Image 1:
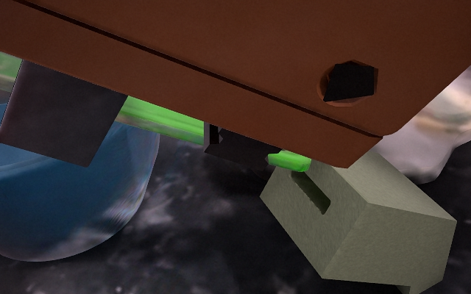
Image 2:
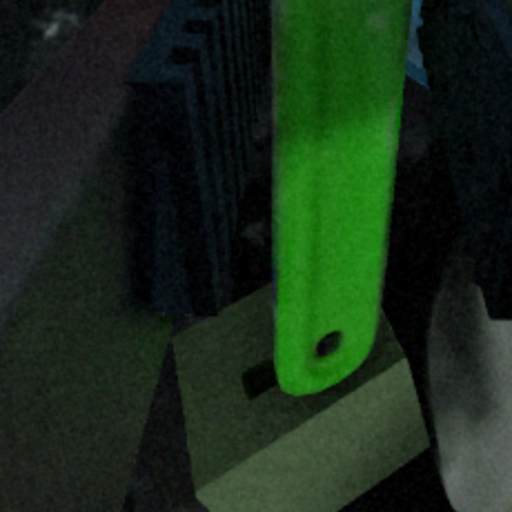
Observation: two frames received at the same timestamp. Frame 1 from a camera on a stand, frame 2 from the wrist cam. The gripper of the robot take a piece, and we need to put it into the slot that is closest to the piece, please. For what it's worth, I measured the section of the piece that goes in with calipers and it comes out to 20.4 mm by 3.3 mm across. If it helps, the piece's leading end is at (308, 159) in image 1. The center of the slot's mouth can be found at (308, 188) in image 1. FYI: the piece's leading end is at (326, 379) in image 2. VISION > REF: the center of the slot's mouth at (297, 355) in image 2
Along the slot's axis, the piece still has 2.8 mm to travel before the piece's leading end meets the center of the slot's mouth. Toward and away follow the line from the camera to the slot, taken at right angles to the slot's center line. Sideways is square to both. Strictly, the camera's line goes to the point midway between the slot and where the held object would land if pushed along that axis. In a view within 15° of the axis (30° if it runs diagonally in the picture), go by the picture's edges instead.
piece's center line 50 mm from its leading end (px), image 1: (154, 114)
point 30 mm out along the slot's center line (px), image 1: (232, 172)
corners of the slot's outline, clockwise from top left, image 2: (240, 373), (342, 313), (353, 337), (247, 402)
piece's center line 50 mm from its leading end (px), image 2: (338, 155)
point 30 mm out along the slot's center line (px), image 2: (255, 270)
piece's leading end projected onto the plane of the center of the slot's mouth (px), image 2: (329, 386)
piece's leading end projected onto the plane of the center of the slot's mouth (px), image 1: (314, 161)

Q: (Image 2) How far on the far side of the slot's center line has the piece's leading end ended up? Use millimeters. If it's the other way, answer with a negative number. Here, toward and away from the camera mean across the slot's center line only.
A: -8.2

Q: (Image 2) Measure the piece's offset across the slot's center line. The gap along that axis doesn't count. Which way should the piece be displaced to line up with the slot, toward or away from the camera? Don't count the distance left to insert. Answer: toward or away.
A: away

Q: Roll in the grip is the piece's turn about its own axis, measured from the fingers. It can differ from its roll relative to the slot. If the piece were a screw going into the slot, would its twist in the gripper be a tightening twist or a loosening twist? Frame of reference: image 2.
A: It would be a loosening twist of 26 degrees.

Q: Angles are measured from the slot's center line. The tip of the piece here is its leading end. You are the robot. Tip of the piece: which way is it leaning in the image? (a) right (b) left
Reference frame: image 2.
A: b

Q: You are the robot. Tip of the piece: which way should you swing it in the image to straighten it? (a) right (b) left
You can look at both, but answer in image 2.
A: a

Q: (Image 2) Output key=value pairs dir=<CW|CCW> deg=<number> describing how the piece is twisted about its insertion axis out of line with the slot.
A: dir=CCW deg=3

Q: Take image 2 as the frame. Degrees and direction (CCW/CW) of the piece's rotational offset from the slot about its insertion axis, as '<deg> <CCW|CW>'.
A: 3 CCW

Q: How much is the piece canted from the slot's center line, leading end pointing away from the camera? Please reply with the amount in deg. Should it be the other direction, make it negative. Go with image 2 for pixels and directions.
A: -3

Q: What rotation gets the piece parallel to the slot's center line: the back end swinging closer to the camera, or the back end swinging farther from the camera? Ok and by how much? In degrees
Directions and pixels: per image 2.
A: closer, 3 degrees

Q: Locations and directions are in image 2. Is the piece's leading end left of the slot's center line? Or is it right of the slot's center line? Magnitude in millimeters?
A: right, 3.0 mm

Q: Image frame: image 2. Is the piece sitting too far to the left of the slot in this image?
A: No

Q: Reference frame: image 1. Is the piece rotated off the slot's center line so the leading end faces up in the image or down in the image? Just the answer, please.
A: down

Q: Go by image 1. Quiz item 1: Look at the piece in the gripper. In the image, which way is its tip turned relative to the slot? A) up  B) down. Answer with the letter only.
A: B
